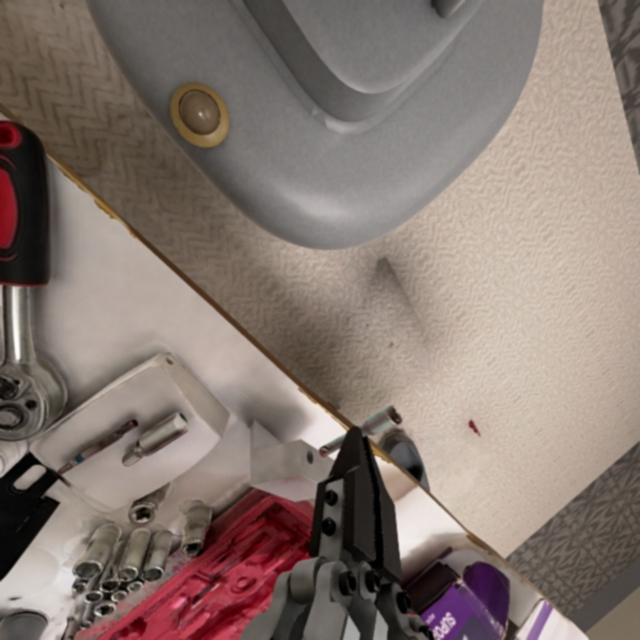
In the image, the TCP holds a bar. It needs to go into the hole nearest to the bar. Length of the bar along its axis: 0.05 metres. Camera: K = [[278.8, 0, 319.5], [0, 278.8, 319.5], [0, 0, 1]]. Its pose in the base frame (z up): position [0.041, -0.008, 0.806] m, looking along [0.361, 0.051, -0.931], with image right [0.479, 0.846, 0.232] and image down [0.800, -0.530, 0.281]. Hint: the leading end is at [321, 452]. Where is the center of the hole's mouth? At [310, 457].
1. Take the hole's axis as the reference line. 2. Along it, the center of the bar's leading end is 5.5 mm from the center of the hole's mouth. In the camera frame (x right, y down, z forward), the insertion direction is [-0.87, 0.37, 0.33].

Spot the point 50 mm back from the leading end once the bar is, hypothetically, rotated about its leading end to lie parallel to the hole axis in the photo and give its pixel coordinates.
[408, 431]
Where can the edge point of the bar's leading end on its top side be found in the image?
[319, 447]
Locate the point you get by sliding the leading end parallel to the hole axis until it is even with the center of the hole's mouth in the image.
[312, 454]
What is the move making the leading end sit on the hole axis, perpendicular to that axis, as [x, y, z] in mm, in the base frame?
[-2.2, -1.2, 2.6]
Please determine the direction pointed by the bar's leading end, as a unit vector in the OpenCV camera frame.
[-0.79, 0.54, 0.28]
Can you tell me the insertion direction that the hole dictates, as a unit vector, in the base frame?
[0.00, -0.91, -0.41]
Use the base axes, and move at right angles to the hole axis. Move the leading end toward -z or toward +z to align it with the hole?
+z
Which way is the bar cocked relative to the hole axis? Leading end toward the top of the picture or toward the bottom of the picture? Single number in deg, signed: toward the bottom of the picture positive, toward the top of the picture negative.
11
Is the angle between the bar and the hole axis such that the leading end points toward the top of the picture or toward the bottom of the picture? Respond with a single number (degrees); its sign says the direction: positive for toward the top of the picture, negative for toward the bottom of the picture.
-11
